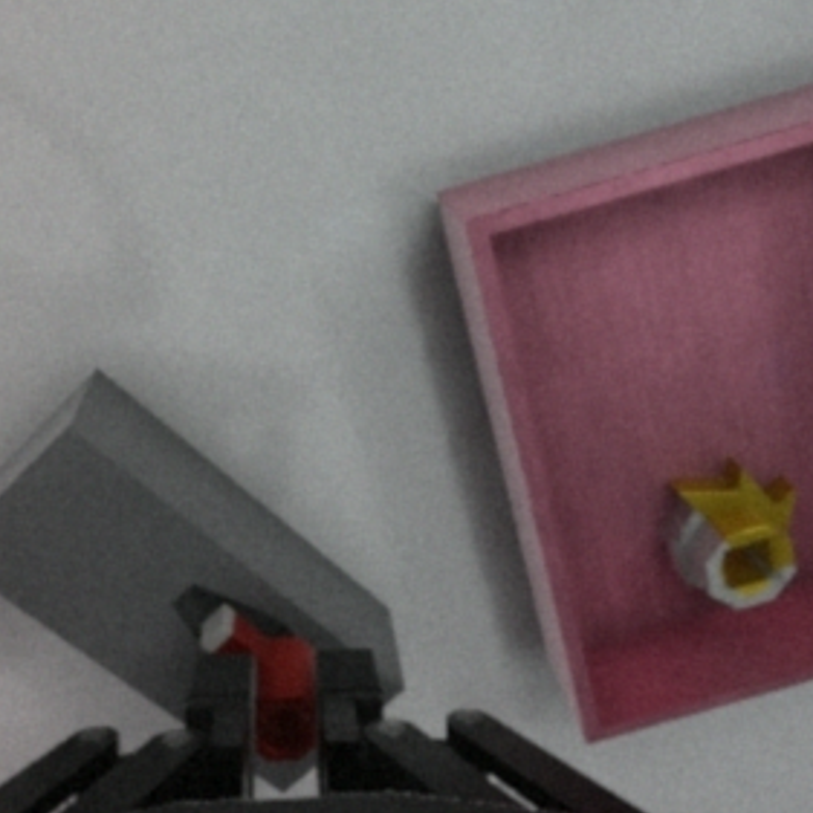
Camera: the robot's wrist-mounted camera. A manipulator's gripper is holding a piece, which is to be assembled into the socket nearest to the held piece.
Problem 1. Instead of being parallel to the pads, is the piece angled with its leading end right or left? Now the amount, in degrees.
0 deg
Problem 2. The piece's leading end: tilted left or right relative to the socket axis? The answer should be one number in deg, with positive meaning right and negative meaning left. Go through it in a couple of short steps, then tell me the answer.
Leading end at (262, 652)
10 mm back along its center line: (261, 692)
If it were straight, that would be at (262, 694)
The difference has a component of 0.9 px left
At about 6.61 px/mm, that's 0.9 / 6.61 = 0.1 mm
Its tail end leans asin(0.1 / 10) = 1° that way, so its leading end points right
Final answer: +1
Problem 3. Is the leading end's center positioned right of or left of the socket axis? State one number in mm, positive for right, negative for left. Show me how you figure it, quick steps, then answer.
Leading end at (262, 652), socket at (233, 633)
Gap along the axis ≈ 4.4 mm
Pushed straight in, it lands at (262, 634)
Its miss has a component of 29.4 px right
Scale that way ≈ 6.05 px/mm
Offset = 29.4 / 6.05 = 4.9 mm
Final answer: +4.9
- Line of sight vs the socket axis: 37 deg
